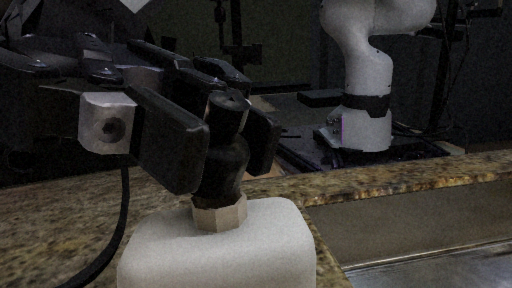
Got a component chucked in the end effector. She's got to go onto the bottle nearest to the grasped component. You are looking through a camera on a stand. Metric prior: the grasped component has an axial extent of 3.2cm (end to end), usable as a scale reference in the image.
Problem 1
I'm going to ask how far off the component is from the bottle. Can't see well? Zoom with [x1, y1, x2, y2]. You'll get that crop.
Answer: [120, 60, 290, 230]
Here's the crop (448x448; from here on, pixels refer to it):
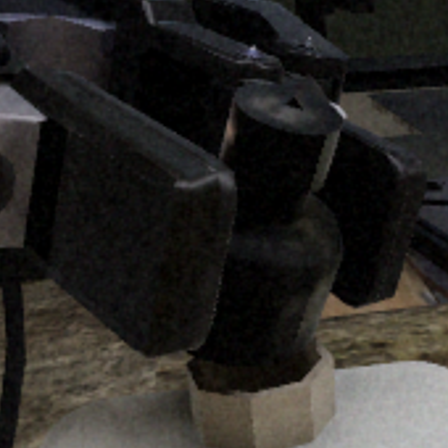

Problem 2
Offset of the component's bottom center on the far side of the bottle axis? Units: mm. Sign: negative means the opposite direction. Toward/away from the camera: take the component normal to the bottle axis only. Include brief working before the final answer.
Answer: Bottom at [233, 308], bottle at [259, 360]
Gap along the axis ≈ 7.0 mm
Pushed straight on, it lands at [237, 355]
Its miss has a component of 7.9 px farther from the camera
Scale that way ≈ 3.47 px/mm
Offset = 7.9 / 3.47 = 2.3 mm
So: +2.3

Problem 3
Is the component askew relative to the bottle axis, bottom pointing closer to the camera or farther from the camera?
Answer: farther

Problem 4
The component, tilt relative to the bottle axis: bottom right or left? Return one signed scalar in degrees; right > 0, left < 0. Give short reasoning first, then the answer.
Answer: Bottom at [233, 308]
30 mm back along its center line: [290, 110]
If it were straight, that would be at [210, 86]
The difference has a component of 75.6 px right
At about 8.41 px/mm, that's 75.6 / 8.41 = 9.0 mm
Its back end leans asin(9.0 / 30) = 17° that way, so its bottom points left
So: -17

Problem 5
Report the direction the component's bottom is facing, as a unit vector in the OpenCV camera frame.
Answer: [-0.30, 0.82, 0.48]
